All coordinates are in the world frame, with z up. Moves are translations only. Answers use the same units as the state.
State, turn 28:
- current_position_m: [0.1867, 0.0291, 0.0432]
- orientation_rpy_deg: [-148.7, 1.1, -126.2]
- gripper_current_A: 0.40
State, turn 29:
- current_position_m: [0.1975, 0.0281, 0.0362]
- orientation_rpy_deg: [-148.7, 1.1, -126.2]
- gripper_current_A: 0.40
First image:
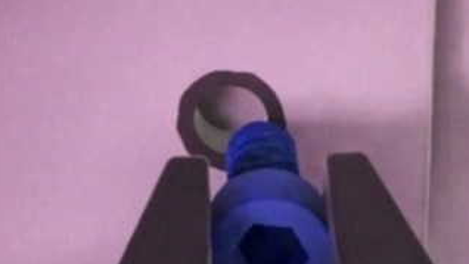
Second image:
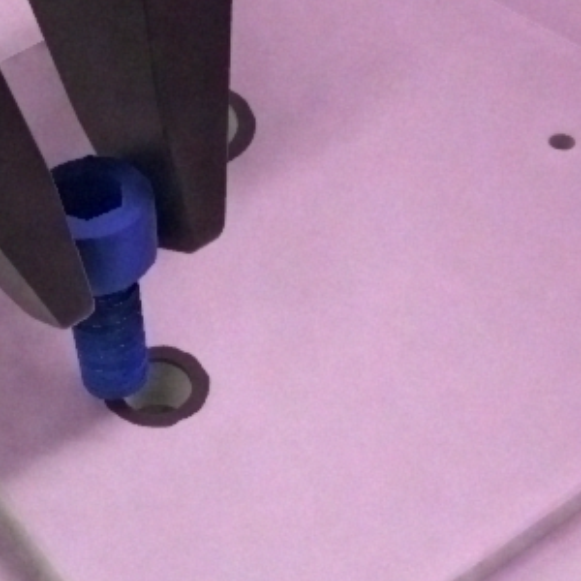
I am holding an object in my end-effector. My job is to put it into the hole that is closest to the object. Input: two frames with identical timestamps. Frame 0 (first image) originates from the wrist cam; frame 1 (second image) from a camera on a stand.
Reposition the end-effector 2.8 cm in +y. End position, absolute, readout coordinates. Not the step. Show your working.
Now at [0.1975, 0.0281, 0.0362]
Move by [0.0000, 0.0280, 0.0000]
x: 0.1975 + 0.0000 = 0.1975
y: 0.0281 + 0.0280 = 0.0561
z: 0.0362 + 0.0000 = 0.0362
Answer: [0.1975, 0.0561, 0.0362]

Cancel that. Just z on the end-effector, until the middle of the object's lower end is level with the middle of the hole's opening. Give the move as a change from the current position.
[0.0000, 0.0000, -0.0010]

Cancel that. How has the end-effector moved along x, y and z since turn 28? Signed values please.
[0.0108, -0.0010, -0.0070]
